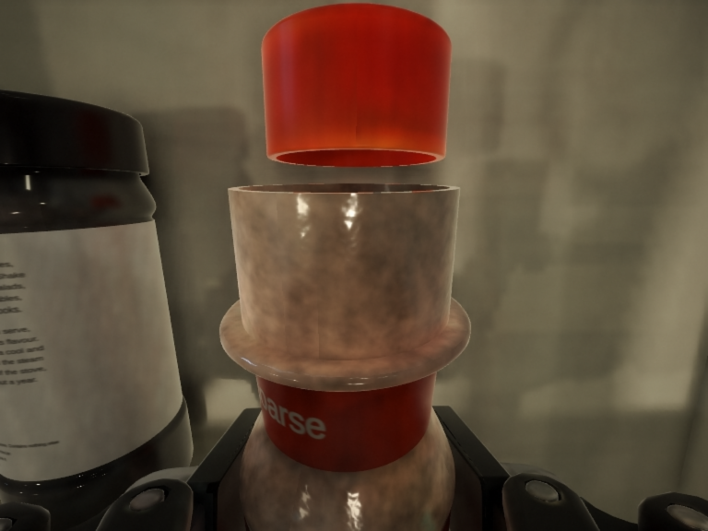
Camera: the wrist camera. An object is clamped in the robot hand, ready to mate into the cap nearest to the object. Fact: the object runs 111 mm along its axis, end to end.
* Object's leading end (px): (345, 186)
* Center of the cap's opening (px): (356, 160)
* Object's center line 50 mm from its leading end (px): (347, 427)
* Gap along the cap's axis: 7.0 mm
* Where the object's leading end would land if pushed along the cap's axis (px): (344, 143)
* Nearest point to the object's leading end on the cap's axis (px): (355, 189)
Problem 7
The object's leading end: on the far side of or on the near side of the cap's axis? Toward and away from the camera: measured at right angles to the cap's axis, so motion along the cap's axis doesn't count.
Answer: Near side
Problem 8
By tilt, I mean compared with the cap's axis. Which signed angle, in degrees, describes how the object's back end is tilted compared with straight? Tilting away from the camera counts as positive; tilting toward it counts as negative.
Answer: +4°
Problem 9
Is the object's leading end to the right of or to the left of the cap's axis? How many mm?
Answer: Left, 2.2 mm
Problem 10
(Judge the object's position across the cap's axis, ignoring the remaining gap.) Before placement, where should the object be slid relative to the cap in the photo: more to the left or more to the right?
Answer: It should be slid more to the right.
